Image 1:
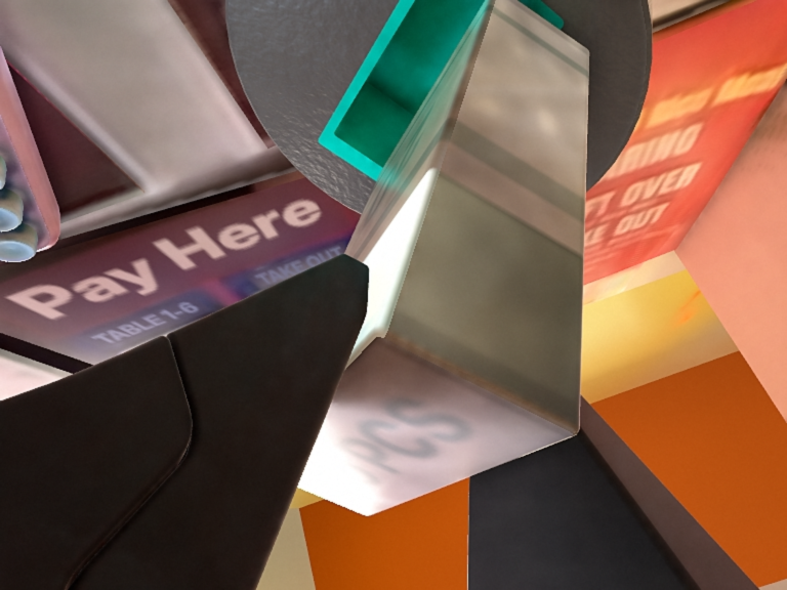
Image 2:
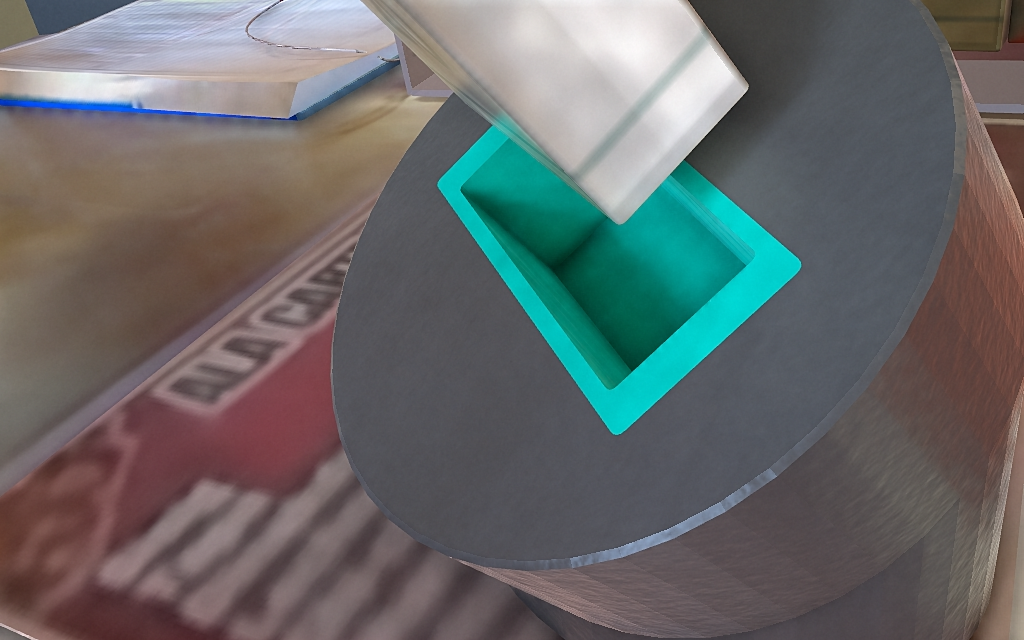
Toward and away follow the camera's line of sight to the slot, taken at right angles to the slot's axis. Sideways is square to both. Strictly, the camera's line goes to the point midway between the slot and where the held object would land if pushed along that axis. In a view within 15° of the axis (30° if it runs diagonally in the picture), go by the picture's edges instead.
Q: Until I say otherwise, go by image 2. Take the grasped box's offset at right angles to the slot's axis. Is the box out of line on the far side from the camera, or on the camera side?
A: On the far side from the camera, 8.6 mm.
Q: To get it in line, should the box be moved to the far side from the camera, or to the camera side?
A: To the camera side, 8.6 mm.
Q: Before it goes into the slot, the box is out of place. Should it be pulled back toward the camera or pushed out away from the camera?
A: Pulled back
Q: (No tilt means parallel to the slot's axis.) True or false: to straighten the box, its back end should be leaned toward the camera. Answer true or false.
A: true
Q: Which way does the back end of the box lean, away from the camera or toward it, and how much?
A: Away from the camera, 4 degrees.
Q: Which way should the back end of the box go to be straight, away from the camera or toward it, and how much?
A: Toward the camera, 4 degrees.
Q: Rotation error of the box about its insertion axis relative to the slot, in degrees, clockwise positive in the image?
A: -5
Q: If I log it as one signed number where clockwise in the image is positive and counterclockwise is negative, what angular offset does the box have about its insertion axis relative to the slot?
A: -5°
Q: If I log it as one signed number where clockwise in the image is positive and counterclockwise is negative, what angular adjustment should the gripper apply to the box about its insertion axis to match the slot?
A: 5°
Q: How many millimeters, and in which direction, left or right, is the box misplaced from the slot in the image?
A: 12.2 mm, right
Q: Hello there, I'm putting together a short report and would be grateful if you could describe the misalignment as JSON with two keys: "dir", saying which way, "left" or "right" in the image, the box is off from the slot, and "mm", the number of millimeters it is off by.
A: {"dir": "right", "mm": 12.2}
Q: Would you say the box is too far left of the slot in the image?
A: No
